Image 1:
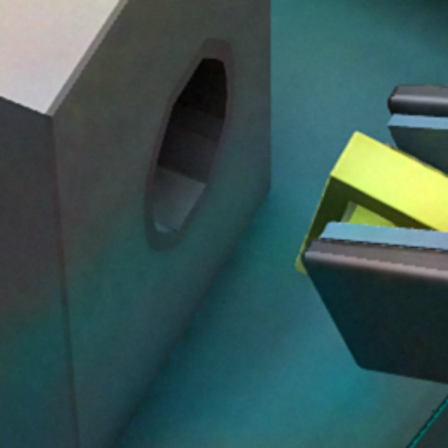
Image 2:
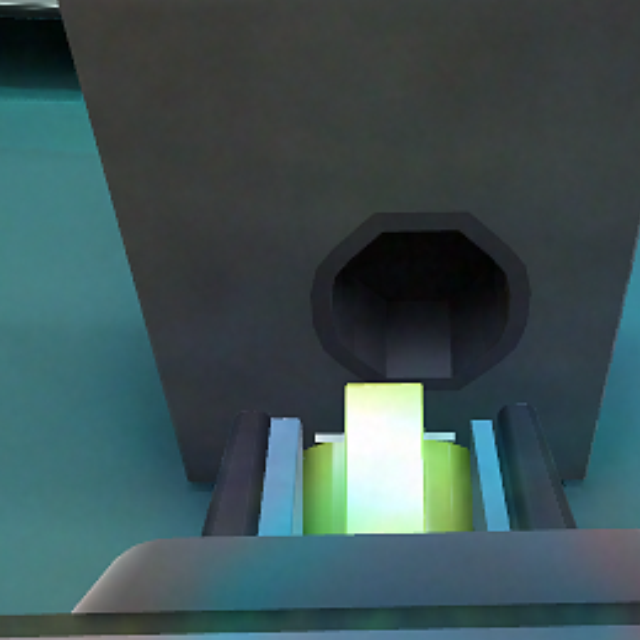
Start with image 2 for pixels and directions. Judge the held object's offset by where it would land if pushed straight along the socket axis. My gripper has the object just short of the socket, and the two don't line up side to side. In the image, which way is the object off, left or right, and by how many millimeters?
Left, 4 mm
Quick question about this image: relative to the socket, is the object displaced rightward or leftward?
It's displaced leftward.
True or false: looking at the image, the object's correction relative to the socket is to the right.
True
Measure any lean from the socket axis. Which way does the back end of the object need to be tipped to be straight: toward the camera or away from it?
The back end needs to be tipped toward the camera.
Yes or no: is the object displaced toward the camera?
Yes
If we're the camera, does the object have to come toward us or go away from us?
away from us
